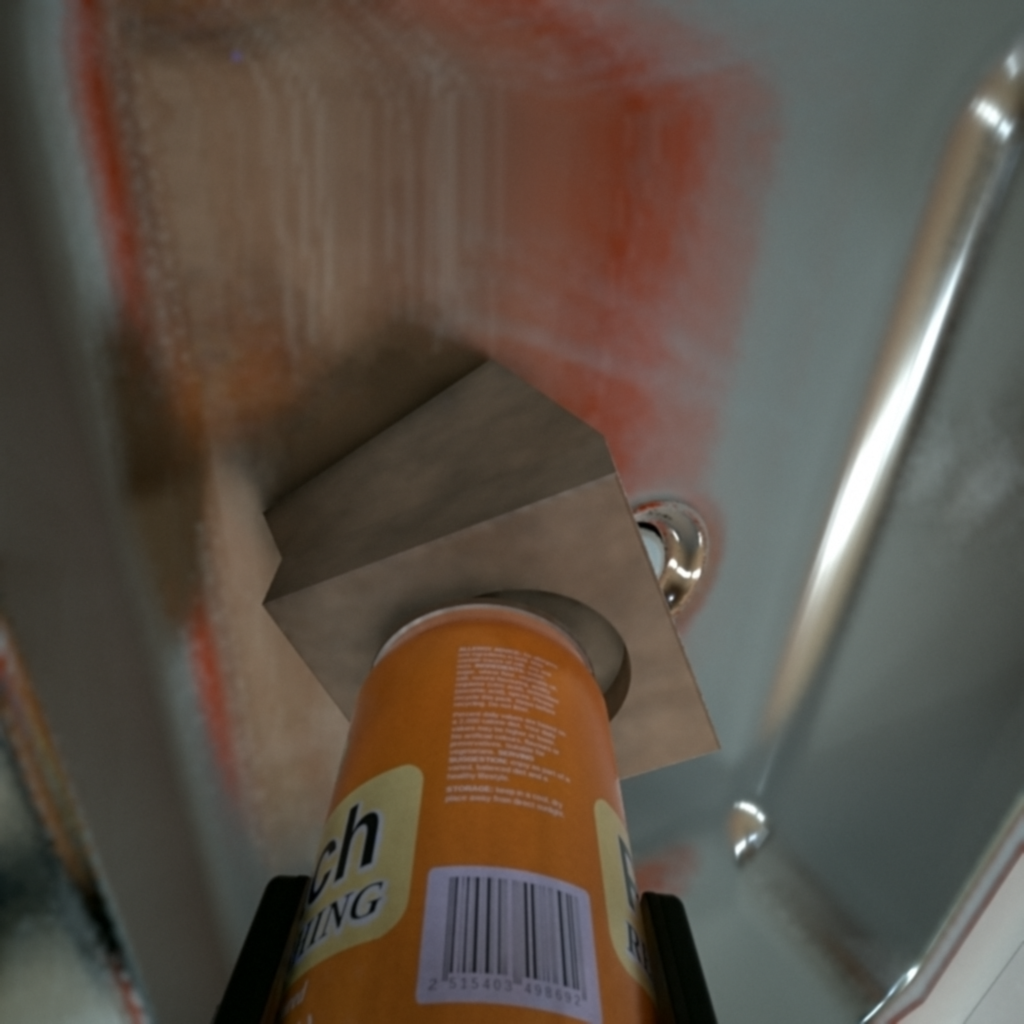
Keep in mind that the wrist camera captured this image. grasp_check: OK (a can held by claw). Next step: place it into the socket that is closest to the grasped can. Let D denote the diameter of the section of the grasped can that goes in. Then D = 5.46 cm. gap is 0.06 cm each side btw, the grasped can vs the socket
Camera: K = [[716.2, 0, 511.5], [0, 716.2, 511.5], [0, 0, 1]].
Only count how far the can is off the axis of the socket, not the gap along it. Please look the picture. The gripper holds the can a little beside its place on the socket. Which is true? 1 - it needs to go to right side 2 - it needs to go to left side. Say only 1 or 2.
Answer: 1
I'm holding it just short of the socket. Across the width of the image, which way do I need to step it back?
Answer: To the right.
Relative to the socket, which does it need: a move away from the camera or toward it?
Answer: away
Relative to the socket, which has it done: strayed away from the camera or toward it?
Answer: toward
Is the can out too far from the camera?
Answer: No
